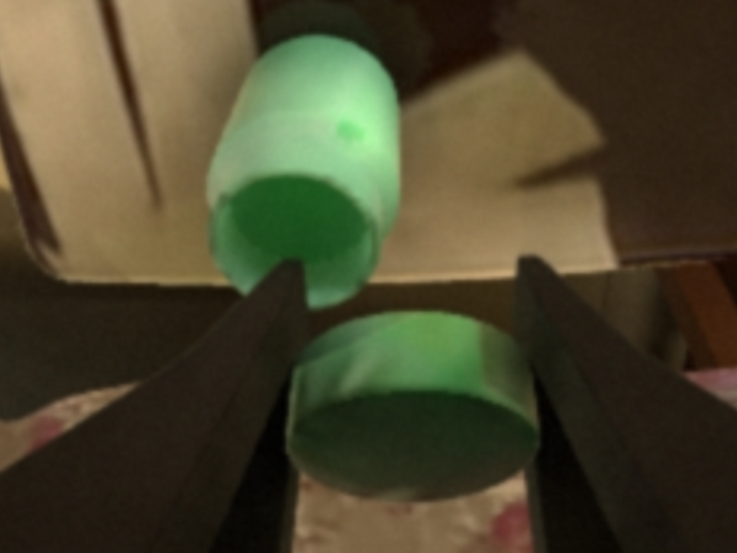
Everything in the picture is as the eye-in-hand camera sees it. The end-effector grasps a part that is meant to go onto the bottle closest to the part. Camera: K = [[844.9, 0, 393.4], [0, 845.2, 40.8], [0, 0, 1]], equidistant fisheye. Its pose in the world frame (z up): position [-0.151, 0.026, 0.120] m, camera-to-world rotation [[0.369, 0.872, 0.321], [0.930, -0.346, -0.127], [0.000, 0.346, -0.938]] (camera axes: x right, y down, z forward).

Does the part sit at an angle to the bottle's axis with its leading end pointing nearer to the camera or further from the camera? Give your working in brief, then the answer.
Leading end at (411, 378)
10 mm back along its center line: (413, 448)
If it were straight, that would be at (413, 436)
The difference has a component of 14.2 px further from the camera
At about 5.7 px/mm, that's 14.2 / 5.7 = 2.5 mm
Its rear end leans asin(2.5 / 10) = 14° that way, so its leading end points nearer to the camera
So: nearer
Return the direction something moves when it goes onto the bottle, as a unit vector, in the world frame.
[0.00, 0.00, -1.00]
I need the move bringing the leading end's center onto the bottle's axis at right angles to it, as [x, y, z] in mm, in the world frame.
[-12.1, -12.8, 0.0]
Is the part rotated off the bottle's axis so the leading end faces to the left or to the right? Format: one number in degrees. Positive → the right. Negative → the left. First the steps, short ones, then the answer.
Leading end at (411, 378)
10 mm back along its center line: (413, 448)
If it were straight, that would be at (413, 436)
The difference has a component of 2.0 px to the right
At about 8.63 px/mm, that's 2.0 / 8.63 = 0.2 mm
Its rear end leans asin(0.2 / 10) = 1° that way, so its leading end points to the left
So: -1
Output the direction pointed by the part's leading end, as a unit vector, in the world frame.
[-0.23, 0.09, -0.97]
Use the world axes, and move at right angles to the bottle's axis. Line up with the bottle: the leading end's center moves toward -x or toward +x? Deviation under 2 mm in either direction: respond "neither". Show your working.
Move to the right ≈ -16.8 mm, along [0.45, 0.90, 0.00]
Move further from the camera ≈ -5.1 mm, along [0.90, -0.45, 0.00]
x: -16.8 × 0.45 + -5.1 × 0.9 = -12.2 mm
So: -x
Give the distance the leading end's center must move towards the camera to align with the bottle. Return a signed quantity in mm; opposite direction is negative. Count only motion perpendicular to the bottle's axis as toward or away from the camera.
5.1
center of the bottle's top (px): (293, 244)
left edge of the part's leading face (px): (292, 372)
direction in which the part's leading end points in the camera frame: [0.00, -0.57, 0.82]
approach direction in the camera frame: [0.00, -0.35, 0.94]
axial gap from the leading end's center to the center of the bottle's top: 20.3 mm
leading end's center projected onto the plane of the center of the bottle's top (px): (409, 283)
